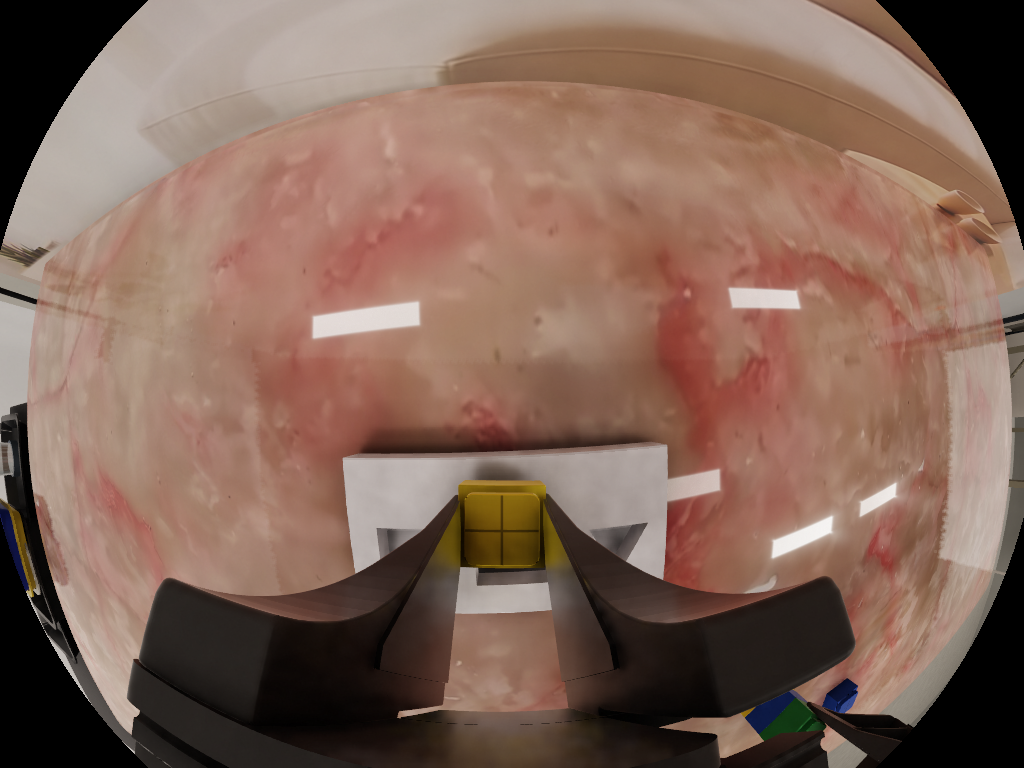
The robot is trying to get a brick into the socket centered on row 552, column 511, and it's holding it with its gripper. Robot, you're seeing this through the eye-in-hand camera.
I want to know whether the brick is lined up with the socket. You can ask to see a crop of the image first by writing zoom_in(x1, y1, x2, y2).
zoom_in(400, 370, 680, 650)
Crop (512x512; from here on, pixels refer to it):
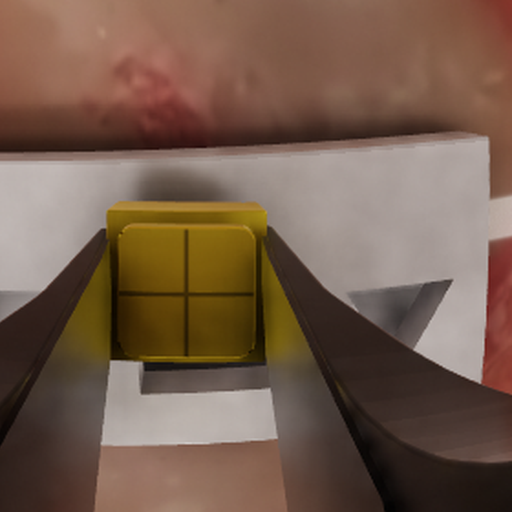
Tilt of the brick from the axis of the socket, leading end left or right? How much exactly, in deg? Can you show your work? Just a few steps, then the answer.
Leading end at (187, 270)
20 mm back along its center line: (186, 289)
If it were straight, that would be at (187, 298)
The difference has a component of 0.7 px left
At about 5.08 px/mm, that's 0.7 / 5.08 = 0.1 mm
Its tail end leans asin(0.1 / 20) = 0° that way
=> 0°
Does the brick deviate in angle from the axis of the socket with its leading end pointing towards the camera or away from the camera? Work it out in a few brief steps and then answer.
If it were straight, the brick would be seen about 17° from end-on
It's seen about 11° from end-on
Its tail end leans 17 - 11 = 6° towards the camera, so its leading end points away from the camera
=> away
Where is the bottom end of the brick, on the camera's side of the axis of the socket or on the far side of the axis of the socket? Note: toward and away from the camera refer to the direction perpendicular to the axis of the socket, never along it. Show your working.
Leading end at (187, 270), socket at (204, 333)
Gap along the axis ≈ 8.7 mm
Pushed straight in, it lands at (187, 260)
Its miss has a component of 73.9 px towards the camera
Scale that way ≈ 3.81 px/mm
Offset = 73.9 / 3.81 = 19.4 mm
=> camera's side
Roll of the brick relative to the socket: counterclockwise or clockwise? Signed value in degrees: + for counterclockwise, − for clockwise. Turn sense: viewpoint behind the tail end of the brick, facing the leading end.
-3
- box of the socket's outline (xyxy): [131, 266, 272, 394]
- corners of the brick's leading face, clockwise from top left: (117, 200), (258, 201), (256, 335), (118, 335)
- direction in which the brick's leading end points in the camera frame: [-0.02, 0.17, 0.99]
